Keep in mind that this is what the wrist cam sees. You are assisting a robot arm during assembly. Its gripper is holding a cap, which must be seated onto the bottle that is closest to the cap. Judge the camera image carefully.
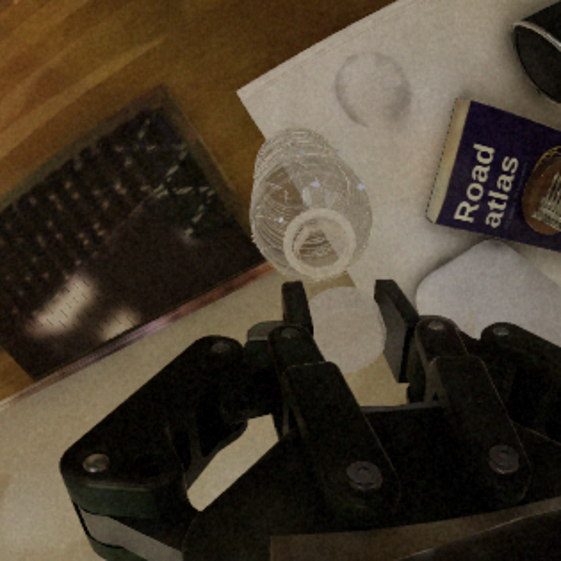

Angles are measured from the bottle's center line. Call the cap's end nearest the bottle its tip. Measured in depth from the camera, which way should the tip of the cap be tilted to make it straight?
Away from the camera

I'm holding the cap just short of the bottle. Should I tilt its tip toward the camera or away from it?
Away from the camera.

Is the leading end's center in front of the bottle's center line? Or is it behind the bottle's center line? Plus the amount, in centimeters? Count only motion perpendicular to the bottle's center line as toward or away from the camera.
1.16 cm behind

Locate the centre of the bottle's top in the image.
[322, 255]

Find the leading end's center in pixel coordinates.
[340, 320]

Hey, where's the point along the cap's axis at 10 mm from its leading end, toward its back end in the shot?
[344, 337]

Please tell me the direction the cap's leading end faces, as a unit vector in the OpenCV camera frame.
[-0.02, -0.50, 0.87]

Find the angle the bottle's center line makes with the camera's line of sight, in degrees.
23.5

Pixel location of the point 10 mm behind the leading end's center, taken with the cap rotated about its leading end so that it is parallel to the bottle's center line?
[344, 335]

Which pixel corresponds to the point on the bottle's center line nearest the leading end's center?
[333, 292]
